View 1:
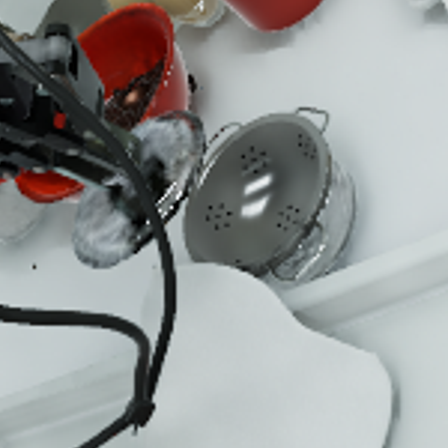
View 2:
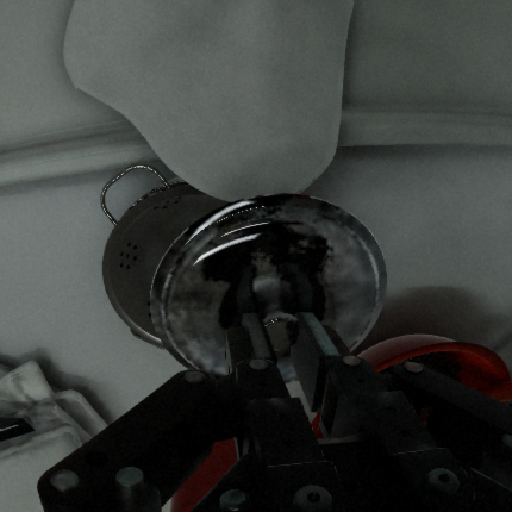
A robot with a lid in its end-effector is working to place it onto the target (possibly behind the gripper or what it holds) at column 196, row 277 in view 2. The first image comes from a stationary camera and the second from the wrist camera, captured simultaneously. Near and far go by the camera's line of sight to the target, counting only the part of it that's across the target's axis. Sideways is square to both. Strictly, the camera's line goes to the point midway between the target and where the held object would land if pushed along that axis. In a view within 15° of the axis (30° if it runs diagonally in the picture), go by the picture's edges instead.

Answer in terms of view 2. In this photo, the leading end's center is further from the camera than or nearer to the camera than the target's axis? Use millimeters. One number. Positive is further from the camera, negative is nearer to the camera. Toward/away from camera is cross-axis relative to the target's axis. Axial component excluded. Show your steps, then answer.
View 2: leading end at x=272, y=305, target at x=196, y=277
View 1: leading end at x=137, y=187, target at x=251, y=191
Let g be the gap along the axis, d the offset away from view 2's camera, and s the offset to the right in view 2
s ≈ 33.1 mm
In view 2 it looks 9.4 mm out along the axis: 0.47 g + 0.87 d - 0.13 s = 9.4
In view 1 it looks 48.8 mm out along the axis: 0.78 g + 0.47 d + 0.42 s = 48.8
Solving: g = 52.3 mm, d = -12.5 mm
Final answer: -12.5

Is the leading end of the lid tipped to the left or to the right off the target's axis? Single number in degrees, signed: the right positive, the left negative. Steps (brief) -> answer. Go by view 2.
Leading end at x=272, y=305
10 mm back along its center line: x=276, y=321
If it were straight, that would be at x=275, y=318
The difference has a component of 0.8 px to the right
At about 2.6 px/mm, that's 0.8 / 2.6 = 0.3 mm
Its tail end leans asin(0.3 / 10) = 2° that way, so its leading end points to the left
Final answer: -2

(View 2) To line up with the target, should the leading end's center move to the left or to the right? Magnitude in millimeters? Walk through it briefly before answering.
Leading end at x=272, y=305, target at x=196, y=277
Gap along the axis ≈ 53.1 mm
Pushed straight on, it lands at x=258, y=249
Its miss has a component of 64.5 px to the right
Scale that way ≈ 1.95 px/mm
Offset = 64.5 / 1.95 = 33.1 mm
Final answer: Left, 33.1 mm

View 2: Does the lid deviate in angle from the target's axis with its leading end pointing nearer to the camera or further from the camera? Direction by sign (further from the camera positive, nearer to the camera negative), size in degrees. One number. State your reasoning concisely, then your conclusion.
If it were straight, the lid would be seen about 33° from end-on
It's seen about 39° from end-on
Its tail end leans 39 - 33 = 6° further from the camera, so its leading end points nearer to the camera
Final answer: -6
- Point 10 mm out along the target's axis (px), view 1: x=239, y=182
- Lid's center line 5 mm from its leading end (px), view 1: x=130, y=182
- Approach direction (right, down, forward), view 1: [0.56, 0.46, 0.69]
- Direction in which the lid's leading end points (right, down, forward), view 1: [0.59, 0.54, 0.61]
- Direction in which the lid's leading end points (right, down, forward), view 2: [-0.02, -0.54, 0.84]
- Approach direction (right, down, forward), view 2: [0.03, -0.45, 0.89]
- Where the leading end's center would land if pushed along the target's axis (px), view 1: x=204, y=232
